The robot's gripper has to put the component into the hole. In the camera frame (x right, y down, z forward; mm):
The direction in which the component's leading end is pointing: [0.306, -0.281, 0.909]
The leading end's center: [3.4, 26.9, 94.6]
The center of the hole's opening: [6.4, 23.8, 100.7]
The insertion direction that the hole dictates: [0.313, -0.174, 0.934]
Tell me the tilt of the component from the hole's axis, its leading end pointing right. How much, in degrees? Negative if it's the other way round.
-0.3

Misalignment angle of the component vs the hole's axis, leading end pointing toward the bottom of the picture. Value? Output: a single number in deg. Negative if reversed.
-6.3

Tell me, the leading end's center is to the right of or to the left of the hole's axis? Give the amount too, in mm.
left, 0.9 mm

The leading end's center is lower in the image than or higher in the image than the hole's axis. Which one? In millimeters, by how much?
lower, 1.9 mm
